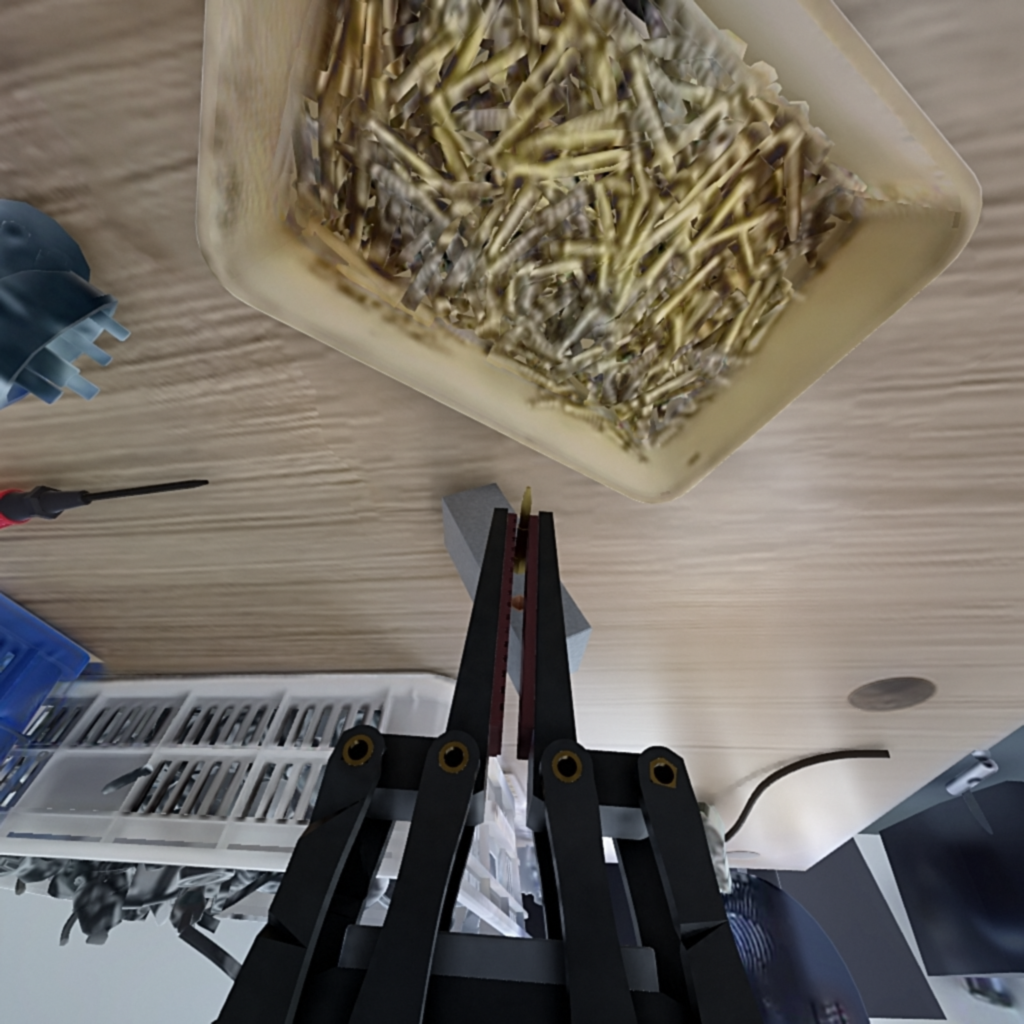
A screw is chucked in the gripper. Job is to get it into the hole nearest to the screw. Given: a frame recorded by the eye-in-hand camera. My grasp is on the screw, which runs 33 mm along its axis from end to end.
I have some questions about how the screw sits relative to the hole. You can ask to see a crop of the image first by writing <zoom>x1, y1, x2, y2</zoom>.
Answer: <zoom>370, 450, 600, 680</zoom>
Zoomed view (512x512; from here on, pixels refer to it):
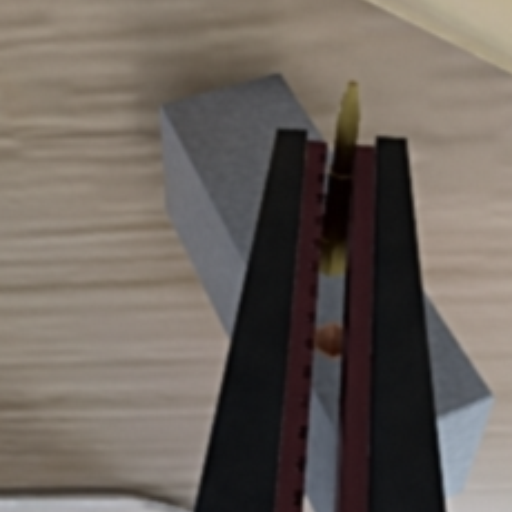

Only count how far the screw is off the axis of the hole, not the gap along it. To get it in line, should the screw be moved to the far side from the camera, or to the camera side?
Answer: To the far side from the camera, 7 mm.

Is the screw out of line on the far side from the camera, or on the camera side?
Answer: On the camera side, 7 mm.

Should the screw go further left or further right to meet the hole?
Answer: right

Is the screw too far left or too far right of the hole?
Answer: left

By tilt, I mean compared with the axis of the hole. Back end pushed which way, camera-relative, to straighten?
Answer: Toward the camera.

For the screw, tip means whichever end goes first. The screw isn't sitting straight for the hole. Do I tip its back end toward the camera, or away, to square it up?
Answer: Toward

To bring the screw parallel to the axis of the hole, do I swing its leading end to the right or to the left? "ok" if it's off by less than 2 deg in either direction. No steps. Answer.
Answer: ok
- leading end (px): x=330, y=265
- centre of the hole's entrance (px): x=333, y=340
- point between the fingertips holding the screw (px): x=337, y=199
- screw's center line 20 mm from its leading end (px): x=343, y=159
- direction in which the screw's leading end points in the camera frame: [-0.09, 0.87, 0.49]
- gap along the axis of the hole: 32 mm
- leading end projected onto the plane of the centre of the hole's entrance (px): x=318, y=372
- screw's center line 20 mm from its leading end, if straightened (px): x=340, y=182
